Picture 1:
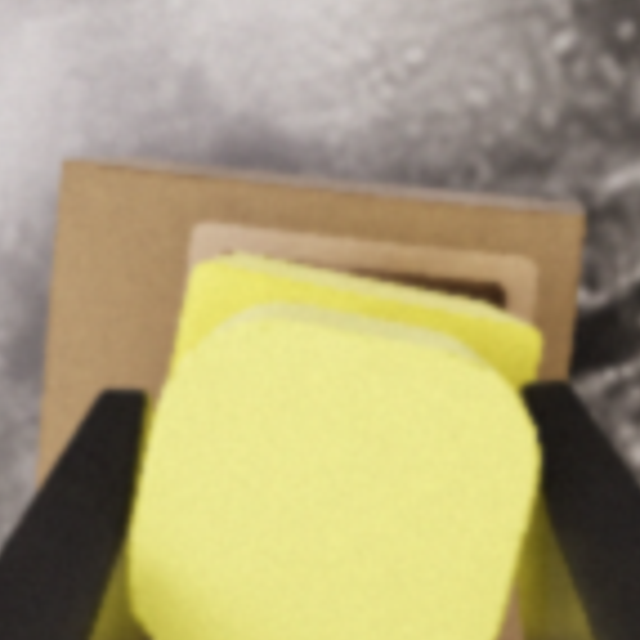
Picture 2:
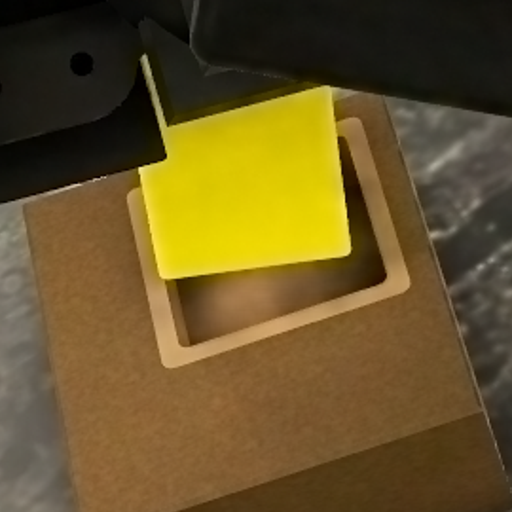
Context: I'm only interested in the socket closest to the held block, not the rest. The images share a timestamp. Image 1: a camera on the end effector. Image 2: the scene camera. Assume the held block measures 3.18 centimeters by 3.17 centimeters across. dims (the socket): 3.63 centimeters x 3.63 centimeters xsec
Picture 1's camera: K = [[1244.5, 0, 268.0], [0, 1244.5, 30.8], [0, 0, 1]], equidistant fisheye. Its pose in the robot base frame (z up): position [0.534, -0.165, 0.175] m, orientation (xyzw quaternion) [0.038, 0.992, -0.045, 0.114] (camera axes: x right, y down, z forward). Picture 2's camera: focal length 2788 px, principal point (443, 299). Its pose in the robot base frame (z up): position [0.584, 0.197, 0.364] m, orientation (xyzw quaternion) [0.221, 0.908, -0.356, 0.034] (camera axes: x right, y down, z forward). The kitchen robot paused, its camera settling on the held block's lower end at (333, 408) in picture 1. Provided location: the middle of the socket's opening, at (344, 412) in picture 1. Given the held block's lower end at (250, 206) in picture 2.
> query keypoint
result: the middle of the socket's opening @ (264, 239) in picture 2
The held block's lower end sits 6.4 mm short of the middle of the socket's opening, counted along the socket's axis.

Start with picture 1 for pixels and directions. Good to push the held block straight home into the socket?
No. Swing the held block's back end 10 deg left and 4 deg down in the image, pivoting on its leading end. Roll it 6 deg counterclockwise, as seen from its back end. Shift the held block 0.19 cm down in the image. Then guide it straight in.

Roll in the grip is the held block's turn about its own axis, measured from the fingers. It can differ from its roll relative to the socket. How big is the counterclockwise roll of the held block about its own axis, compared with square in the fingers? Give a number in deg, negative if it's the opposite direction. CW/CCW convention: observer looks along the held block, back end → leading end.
-13
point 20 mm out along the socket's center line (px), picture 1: (312, 451)
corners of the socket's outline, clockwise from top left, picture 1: (215, 250), (508, 283), (472, 568), (190, 525)
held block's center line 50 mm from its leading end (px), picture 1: (332, 498)
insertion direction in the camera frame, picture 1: [0.23, 0.08, 0.97]
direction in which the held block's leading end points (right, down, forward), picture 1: [0.05, 0.16, 0.99]
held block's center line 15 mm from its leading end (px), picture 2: (239, 137)
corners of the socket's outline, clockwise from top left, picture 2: (146, 198), (344, 133), (388, 281), (179, 350)
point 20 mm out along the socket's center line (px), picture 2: (231, 160)
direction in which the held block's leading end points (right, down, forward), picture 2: [0.07, 0.74, 0.67]
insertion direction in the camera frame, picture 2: [0.22, 0.63, 0.74]
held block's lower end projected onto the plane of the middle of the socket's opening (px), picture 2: (260, 231)
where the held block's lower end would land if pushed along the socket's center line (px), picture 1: (343, 397)
